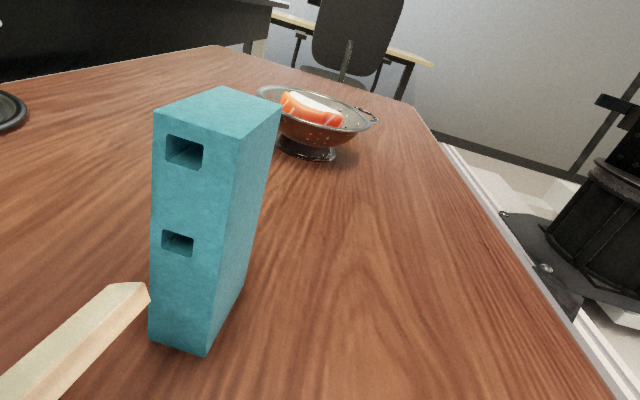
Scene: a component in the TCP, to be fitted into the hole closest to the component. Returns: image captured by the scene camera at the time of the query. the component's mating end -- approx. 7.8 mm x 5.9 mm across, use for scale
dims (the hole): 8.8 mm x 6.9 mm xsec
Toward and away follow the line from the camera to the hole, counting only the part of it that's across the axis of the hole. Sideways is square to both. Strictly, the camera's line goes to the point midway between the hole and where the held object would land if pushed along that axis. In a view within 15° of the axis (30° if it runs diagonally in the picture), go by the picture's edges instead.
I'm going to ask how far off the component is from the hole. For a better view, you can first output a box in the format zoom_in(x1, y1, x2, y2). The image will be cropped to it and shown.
zoom_in(0, 130, 270, 400)
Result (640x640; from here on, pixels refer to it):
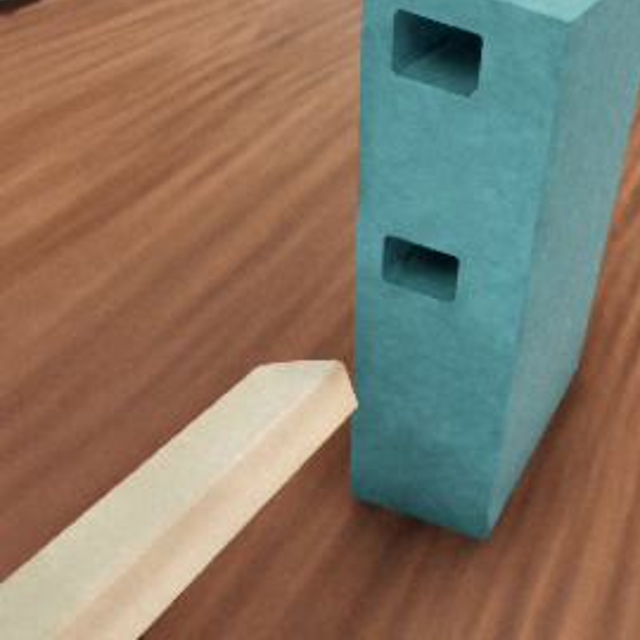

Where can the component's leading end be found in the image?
[316, 381]

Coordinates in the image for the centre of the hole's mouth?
[419, 269]

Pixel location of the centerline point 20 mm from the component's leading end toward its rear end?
[118, 567]

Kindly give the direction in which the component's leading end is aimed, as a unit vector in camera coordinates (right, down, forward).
[0.17, -0.39, 0.90]

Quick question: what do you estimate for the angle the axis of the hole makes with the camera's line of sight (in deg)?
47°

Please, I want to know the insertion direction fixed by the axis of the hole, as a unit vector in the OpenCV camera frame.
[0.16, -0.46, 0.88]

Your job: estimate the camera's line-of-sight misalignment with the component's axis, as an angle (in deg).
54°

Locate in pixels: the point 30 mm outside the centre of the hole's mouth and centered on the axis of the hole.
[213, 489]

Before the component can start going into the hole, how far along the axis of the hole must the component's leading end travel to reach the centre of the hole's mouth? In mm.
17.8 mm

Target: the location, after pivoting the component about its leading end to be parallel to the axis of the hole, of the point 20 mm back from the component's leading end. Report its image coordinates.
[128, 581]

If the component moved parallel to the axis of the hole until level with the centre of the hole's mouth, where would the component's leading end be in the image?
[420, 269]

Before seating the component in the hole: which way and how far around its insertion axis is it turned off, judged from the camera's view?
counterclockwise 20°

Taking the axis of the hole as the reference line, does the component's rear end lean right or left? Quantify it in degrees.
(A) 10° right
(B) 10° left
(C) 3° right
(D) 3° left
D

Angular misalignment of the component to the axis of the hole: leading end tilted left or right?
Right

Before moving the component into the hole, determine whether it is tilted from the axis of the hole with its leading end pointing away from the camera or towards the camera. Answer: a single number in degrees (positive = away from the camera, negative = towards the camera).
2
